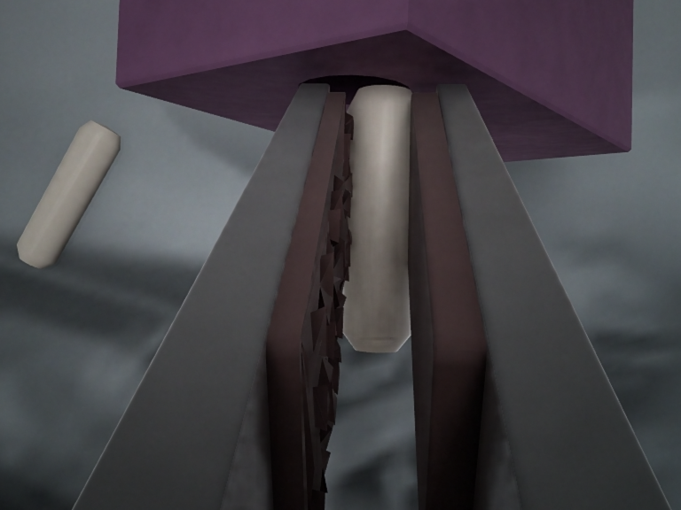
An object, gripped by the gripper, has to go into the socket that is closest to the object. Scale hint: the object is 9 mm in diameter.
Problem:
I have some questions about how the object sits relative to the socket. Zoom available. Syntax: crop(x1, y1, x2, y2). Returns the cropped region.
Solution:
crop(200, 0, 560, 360)
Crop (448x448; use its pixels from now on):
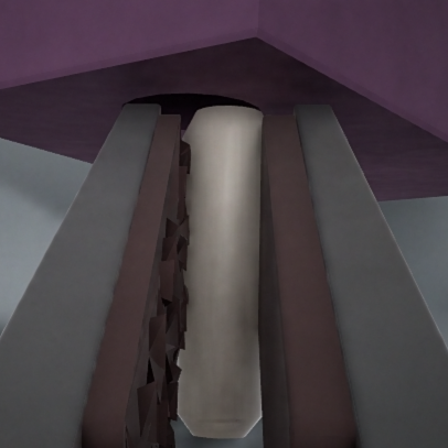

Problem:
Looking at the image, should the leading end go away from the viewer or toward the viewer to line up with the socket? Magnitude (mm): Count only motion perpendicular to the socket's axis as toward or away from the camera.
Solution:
3.4 mm away

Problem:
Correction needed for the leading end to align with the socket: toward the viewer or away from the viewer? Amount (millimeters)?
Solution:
3.4 mm away

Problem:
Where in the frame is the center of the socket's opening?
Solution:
(190,113)

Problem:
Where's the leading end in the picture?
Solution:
(229,109)

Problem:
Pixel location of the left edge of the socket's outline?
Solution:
(119,111)

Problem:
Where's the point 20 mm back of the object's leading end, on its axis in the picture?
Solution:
(222,308)

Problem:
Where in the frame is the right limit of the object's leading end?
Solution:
(268,110)

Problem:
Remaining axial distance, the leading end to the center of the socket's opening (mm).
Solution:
0.4 mm

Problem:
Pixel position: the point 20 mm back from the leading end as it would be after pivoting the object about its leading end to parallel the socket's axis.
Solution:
(223,307)

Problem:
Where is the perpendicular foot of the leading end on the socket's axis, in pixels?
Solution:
(190,117)

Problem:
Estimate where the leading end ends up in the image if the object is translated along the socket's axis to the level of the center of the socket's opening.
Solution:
(229,105)

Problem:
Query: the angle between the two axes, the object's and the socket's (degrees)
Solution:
1.2
